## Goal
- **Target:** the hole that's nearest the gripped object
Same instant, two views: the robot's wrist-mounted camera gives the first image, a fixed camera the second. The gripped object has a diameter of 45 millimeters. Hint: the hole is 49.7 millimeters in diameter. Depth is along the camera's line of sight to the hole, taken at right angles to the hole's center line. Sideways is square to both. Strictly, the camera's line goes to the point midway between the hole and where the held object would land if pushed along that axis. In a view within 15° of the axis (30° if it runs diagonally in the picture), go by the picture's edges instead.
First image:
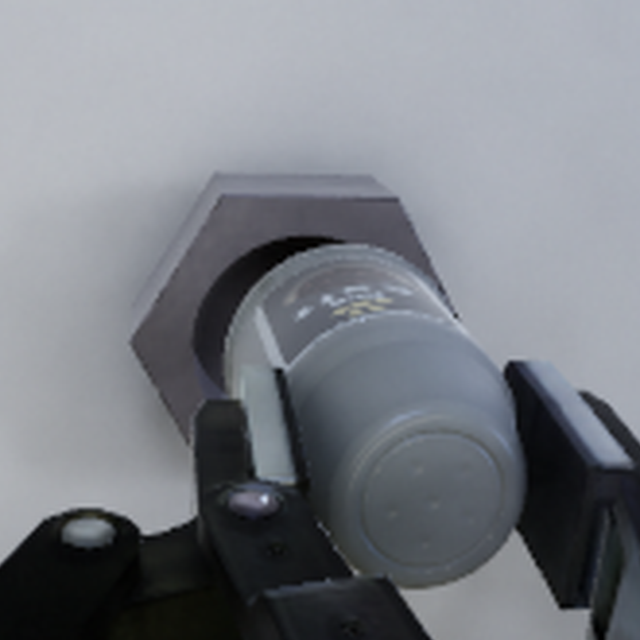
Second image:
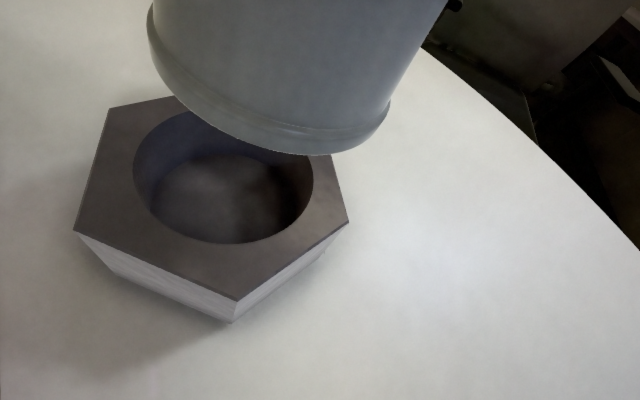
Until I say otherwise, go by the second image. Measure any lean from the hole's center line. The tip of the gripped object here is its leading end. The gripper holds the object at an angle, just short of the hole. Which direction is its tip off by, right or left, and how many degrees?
Left, 2.7 degrees

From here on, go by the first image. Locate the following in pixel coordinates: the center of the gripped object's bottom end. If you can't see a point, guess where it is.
[340, 359]

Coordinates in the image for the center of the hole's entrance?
[304, 345]

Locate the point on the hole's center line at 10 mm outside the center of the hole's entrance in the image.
[310, 359]

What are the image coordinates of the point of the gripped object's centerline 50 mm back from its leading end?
[397, 448]

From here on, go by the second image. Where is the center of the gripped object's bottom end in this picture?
[280, 73]

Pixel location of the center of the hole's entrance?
[233, 165]

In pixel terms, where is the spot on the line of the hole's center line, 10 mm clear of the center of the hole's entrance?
[234, 142]

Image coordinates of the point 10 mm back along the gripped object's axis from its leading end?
[294, 21]

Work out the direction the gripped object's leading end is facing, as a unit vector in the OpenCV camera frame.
[-0.35, 0.52, 0.78]

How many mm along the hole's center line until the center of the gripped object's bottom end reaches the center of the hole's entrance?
33 mm

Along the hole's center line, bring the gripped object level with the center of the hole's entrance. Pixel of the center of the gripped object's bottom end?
[259, 172]

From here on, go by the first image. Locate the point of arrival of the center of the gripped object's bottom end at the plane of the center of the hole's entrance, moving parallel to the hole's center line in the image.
[316, 312]

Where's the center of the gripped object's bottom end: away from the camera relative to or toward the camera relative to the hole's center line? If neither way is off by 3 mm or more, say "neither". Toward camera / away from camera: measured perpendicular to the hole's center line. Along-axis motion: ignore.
toward
